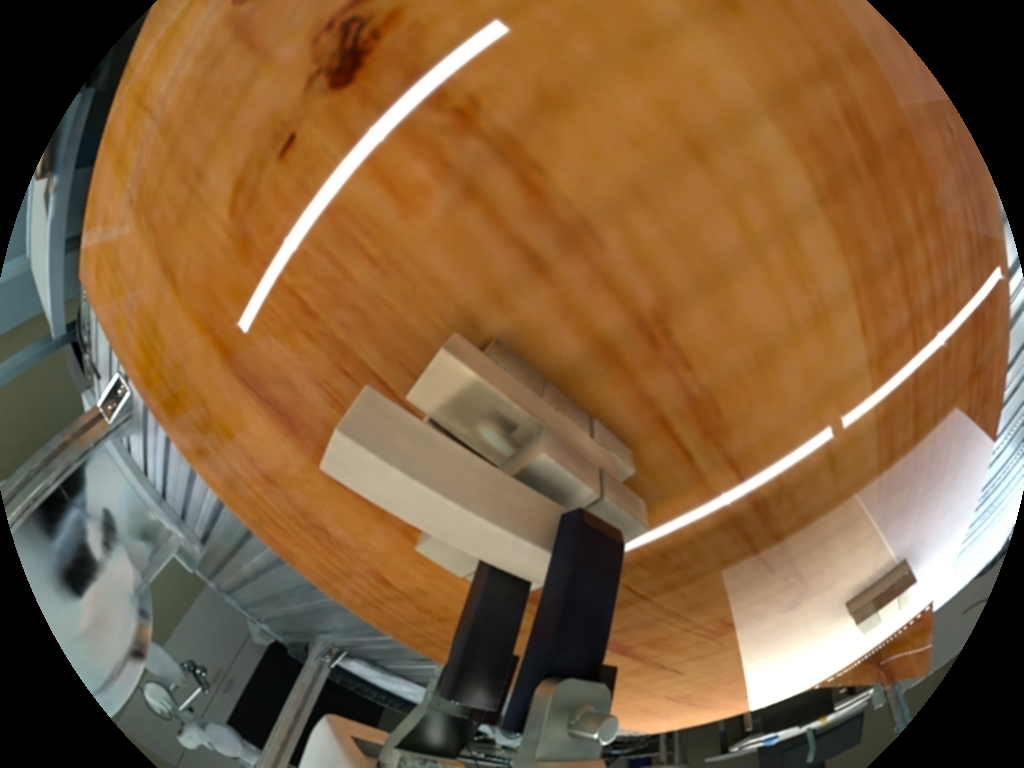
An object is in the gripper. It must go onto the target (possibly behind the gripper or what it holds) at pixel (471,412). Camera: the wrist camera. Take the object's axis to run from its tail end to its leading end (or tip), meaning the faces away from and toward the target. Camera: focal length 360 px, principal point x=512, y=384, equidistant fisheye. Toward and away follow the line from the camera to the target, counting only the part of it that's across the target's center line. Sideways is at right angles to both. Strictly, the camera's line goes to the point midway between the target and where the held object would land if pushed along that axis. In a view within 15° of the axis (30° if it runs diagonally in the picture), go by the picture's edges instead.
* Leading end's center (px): x=475, y=484
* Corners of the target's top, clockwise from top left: x=441, y=345, x=544, y=425, x=497, y=468, x=403, y=398
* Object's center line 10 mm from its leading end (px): x=464, y=516
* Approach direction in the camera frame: [0.16, -0.45, 0.88]
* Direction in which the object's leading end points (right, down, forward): [0.22, -0.65, 0.73]
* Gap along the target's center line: 24.9 mm
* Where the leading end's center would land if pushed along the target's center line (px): x=494, y=432
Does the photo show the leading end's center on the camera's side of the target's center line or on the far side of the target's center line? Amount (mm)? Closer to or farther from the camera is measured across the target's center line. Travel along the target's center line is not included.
4.0 mm to the far side
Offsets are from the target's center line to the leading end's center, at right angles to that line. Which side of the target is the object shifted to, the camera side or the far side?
The far side, 4.0 mm.
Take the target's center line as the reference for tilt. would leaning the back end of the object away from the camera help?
no
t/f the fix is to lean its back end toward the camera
true
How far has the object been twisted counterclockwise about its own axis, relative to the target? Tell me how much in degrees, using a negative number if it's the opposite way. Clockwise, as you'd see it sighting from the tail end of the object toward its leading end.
-1
